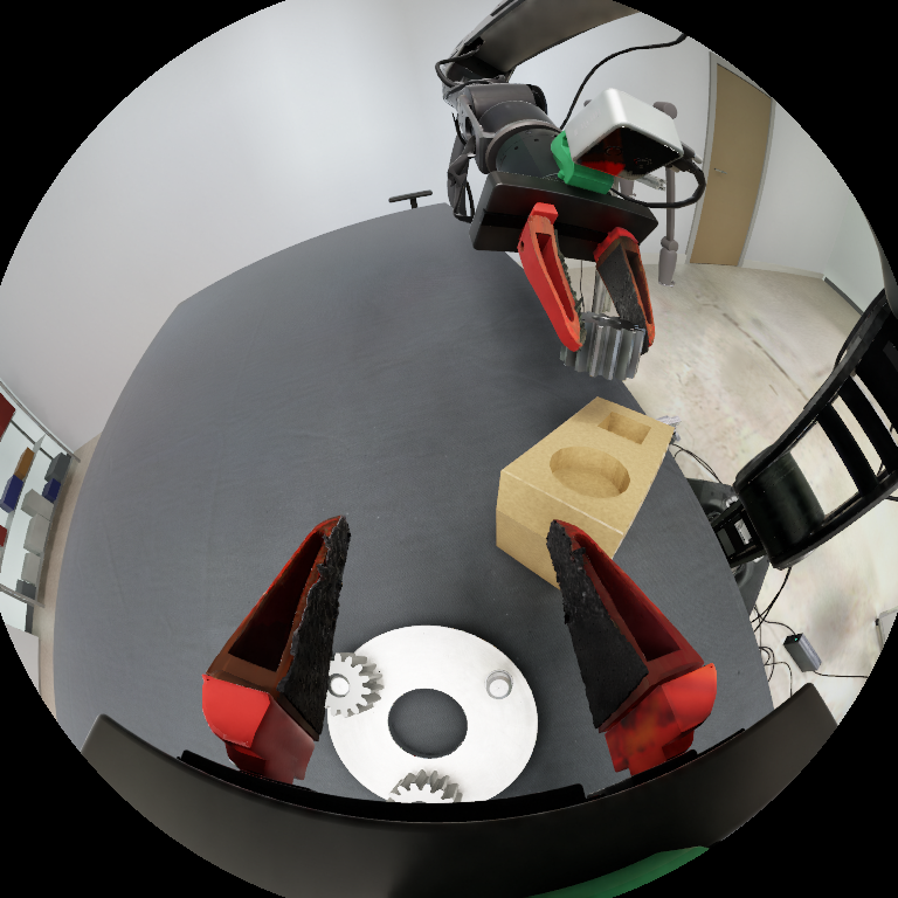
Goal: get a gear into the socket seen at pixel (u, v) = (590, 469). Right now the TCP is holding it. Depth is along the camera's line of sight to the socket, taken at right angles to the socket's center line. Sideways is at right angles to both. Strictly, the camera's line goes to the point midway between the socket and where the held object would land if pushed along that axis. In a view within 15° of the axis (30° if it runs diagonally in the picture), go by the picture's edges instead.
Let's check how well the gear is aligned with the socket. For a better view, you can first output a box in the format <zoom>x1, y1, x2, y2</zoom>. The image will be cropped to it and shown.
<zoom>450, 220, 750, 520</zoom>
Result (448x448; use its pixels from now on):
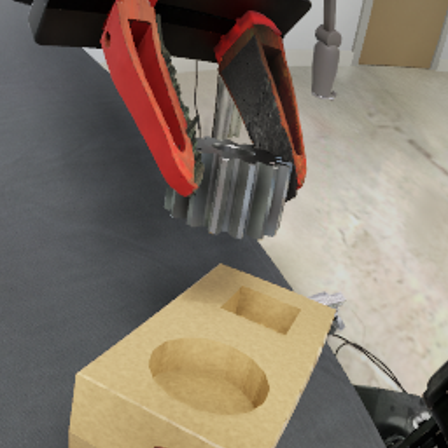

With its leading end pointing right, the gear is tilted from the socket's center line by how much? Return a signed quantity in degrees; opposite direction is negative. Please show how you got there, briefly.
Leading end at [221, 216]
20 mm back along its center line: [230, 163]
If it were straight, that would be at [230, 162]
The difference has a component of 0.0 px right
At about 2.87 px/mm, that's 0.0 / 2.87 = 0.0 mm
Its tail end leans asin(0.0 / 20) = 0° that way
Answer: 0

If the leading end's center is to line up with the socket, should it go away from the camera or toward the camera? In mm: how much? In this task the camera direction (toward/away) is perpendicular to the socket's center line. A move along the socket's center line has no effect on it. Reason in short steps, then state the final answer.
Leading end at [221, 216], socket at [210, 372]
Gap along the axis ≈ 44.6 mm
Pushed straight in, it lands at [198, 323]
Its miss has a component of 44.1 px away from the camera
Scale that way ≈ 1.4 px/mm
Offset = 44.1 / 1.4 = 31.5 mm
Answer: Toward, 31.5 mm

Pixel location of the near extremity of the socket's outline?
[200, 410]

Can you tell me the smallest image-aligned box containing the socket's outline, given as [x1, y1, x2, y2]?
[148, 337, 269, 414]

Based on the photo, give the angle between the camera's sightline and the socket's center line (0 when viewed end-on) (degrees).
56°

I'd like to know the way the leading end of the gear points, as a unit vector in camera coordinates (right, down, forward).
[0.01, 0.82, 0.57]

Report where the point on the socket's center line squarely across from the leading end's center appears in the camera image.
[241, 251]
